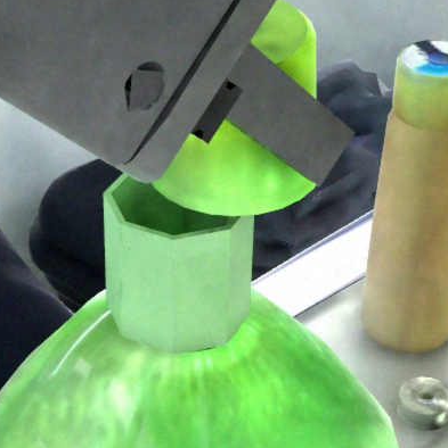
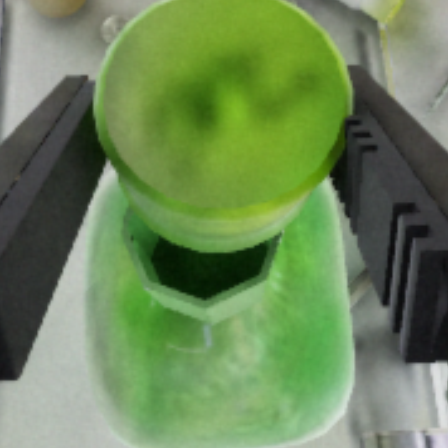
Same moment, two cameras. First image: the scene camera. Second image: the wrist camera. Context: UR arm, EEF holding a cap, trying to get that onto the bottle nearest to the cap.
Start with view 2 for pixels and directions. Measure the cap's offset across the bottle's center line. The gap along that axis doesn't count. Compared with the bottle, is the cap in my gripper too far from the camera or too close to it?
It's too far from the camera.
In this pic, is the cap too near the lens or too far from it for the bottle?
Too far
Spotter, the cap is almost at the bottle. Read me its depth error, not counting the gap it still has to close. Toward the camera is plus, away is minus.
-12 mm
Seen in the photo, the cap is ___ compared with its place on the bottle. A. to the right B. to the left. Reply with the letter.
A
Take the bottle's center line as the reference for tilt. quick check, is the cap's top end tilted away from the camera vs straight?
no
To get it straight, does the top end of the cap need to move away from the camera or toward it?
Away
